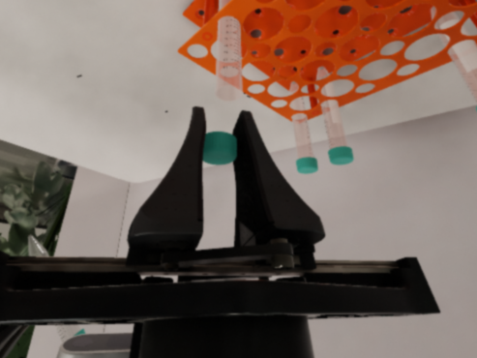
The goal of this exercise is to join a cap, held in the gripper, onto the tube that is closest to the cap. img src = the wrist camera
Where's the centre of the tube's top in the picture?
(228, 93)
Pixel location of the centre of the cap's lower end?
(218, 140)
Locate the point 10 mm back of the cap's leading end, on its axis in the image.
(218, 156)
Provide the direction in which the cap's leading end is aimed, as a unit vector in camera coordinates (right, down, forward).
[0.00, -0.82, 0.57]
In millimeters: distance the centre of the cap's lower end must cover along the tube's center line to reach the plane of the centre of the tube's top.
29.6 mm
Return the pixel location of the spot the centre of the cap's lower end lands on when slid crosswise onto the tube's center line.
(228, 136)
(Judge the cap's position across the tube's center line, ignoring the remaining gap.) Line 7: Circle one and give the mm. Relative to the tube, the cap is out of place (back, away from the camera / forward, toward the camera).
Back, away from the camera, 5.3 mm
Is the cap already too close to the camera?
No
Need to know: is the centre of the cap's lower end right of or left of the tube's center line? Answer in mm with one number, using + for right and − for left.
-5.4
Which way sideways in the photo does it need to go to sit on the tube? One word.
right
